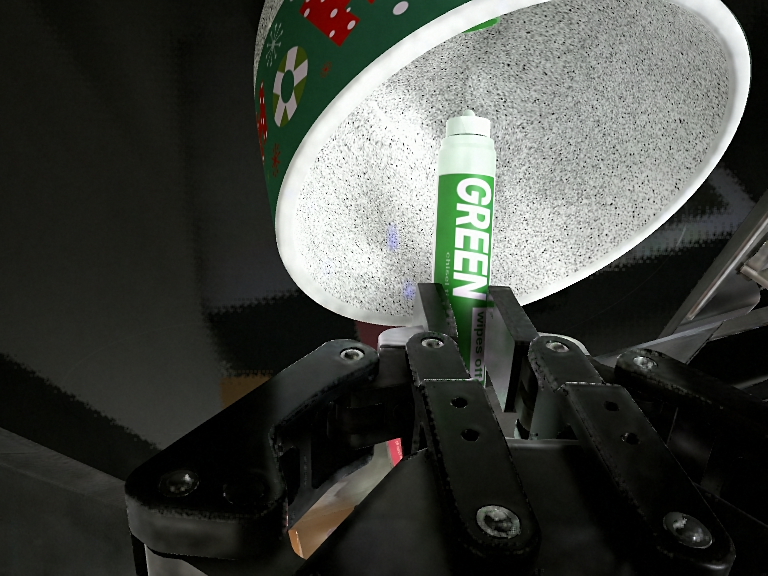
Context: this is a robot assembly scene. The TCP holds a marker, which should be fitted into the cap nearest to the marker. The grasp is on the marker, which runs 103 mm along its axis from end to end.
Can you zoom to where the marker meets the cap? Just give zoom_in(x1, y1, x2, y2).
zoom_in(280, 0, 660, 380)
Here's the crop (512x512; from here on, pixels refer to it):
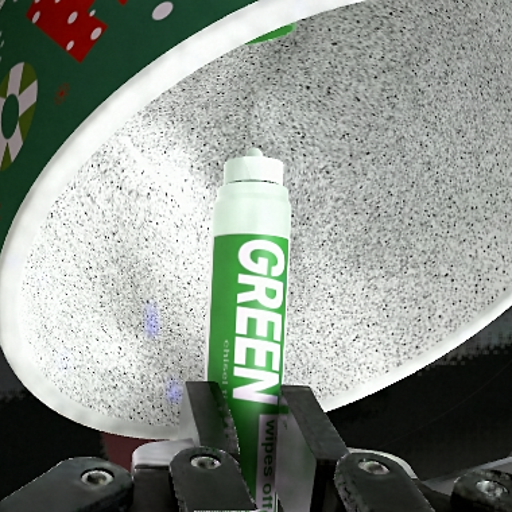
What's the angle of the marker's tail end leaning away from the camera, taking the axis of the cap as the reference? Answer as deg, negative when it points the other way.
-13
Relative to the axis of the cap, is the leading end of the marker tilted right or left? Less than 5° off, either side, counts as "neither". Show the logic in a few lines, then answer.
Leading end at x=254, y=148
50 mm back along its center line: x=243, y=367
If it were straight, that would be at x=282, y=361
The difference has a component of 36.9 px left
At about 4.3 px/mm, that's 36.9 / 4.3 = 8.6 mm
Its tail end leans asin(8.6 / 50) = 10° that way, so its leading end points right
Answer: Right
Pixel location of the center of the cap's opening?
x=260, y=35
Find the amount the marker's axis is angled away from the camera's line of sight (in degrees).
74°
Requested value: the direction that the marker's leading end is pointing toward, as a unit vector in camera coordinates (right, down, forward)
[0.04, -1.00, -0.03]
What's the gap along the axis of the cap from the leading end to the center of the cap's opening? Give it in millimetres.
23.2 mm
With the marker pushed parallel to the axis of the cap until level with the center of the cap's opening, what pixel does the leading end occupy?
x=240, y=40
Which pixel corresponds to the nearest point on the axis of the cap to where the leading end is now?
x=273, y=144
